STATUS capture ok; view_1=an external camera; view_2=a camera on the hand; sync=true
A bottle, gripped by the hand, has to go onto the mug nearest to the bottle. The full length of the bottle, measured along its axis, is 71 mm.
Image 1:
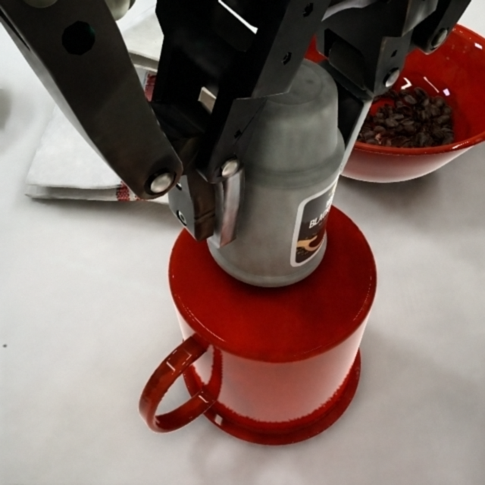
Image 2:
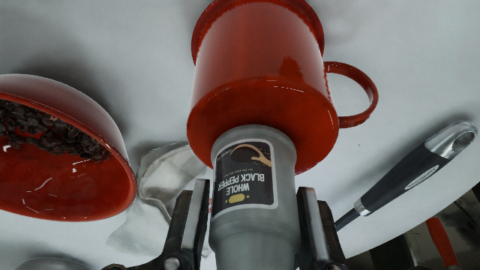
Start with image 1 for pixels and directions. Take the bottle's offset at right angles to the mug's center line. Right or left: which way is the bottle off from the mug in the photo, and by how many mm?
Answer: Left, 3 mm

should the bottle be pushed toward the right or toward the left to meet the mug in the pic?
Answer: toward the right

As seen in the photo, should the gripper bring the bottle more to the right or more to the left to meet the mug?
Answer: It should bring it more to the right.

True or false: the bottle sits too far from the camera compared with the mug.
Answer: True

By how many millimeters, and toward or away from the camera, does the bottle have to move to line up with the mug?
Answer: 8 mm toward the camera.

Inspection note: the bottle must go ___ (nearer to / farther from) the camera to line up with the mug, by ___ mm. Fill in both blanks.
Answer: Nearer to, 8 mm

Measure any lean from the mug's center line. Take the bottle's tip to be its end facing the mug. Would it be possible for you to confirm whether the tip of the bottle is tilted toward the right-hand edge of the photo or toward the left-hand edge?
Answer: It is tilted toward the left-hand edge.

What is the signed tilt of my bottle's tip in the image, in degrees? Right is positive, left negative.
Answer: -3°

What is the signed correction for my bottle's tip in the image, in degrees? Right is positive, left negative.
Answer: 3°

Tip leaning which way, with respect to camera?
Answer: Away from the camera.

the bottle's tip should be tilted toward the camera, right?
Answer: yes
